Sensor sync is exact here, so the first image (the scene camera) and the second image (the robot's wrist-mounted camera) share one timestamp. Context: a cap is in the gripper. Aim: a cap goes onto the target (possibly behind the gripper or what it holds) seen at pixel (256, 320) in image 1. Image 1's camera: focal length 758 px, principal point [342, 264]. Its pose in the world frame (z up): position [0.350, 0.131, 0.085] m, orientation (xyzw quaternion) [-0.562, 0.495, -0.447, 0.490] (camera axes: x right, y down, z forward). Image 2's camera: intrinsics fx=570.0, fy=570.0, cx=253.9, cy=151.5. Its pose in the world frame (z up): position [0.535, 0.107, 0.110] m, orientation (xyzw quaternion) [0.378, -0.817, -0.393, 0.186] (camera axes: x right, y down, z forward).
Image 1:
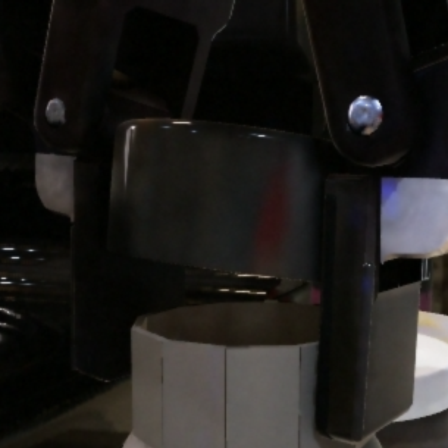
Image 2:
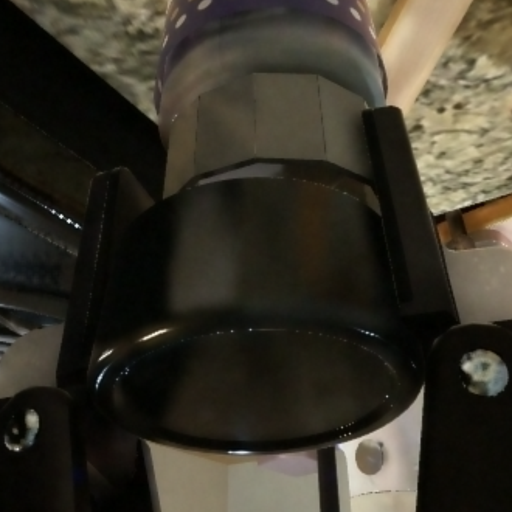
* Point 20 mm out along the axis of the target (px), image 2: [281, 345]
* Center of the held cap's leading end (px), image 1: [247, 271]
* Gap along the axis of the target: 7.7 mm
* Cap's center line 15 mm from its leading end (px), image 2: [258, 357]
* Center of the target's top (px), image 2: [277, 227]

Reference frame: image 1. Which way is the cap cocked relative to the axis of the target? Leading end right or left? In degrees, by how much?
5° left

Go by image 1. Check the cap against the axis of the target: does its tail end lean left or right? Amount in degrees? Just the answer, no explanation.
5° right
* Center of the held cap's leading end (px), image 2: [259, 267]
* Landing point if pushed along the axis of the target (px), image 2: [258, 226]
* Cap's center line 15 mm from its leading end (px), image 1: [256, 180]
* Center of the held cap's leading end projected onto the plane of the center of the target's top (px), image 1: [247, 317]

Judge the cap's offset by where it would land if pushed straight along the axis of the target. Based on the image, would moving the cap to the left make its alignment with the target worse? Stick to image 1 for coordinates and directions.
Yes

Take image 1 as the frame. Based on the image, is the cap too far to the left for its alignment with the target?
Yes

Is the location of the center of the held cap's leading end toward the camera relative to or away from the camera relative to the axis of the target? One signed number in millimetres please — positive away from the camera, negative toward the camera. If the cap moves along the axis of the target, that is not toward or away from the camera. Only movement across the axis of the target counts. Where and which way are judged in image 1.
2.8

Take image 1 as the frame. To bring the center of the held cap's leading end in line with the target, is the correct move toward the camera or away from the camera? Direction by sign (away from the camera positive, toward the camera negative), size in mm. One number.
-2.8

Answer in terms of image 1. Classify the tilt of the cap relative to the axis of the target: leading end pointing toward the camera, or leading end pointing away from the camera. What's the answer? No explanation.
Toward

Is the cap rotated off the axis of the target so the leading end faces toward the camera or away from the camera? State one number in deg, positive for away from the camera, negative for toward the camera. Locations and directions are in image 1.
-5
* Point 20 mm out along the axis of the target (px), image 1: [257, 196]
